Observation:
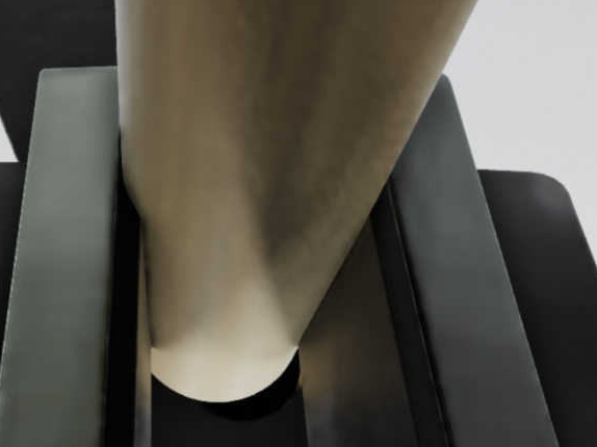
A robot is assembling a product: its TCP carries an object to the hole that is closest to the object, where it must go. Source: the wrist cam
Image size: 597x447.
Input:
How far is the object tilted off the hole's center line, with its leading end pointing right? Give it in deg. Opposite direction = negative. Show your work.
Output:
Leading end at (216, 318)
30 mm back along its center line: (251, 156)
If it were straight, that would be at (188, 249)
The difference has a component of 63.3 px right
At about 19.01 px/mm, that's 63.3 / 19.01 = 3.3 mm
Its rear end leans asin(3.3 / 30) = 6° that way, so its leading end points left
So: -6

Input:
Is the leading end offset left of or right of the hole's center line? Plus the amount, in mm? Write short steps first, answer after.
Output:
Leading end at (216, 318), hole at (240, 351)
Gap along the axis ≈ 22.9 mm
Pushed straight in, it lands at (226, 342)
Its miss has a component of 13.9 px left
Scale that way ≈ 8.89 px/mm
Offset = 13.9 / 8.89 = 1.6 mm
So: Left, 1.6 mm

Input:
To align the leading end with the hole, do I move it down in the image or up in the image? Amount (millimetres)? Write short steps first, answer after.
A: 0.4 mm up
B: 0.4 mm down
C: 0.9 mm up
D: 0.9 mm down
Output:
Leading end at (216, 318), hole at (240, 351)
Gap along the axis ≈ 22.9 mm
Pushed straight in, it lands at (226, 342)
Its miss has a component of 8.4 px up in the image
Scale that way ≈ 8.85 px/mm
Offset = 8.4 / 8.85 = 0.9 mm
So: D

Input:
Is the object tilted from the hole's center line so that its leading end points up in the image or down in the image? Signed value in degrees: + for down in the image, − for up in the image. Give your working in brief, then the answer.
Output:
Leading end at (216, 318)
30 mm back along its center line: (251, 156)
If it were straight, that would be at (188, 249)
The difference has a component of 94.1 px up in the image
At about 18.59 px/mm, that's 94.1 / 18.59 = 5.1 mm
Its rear end leans asin(5.1 / 30) = 10° that way, so its leading end points down in the image
So: 10
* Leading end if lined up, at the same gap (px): (234, 329)
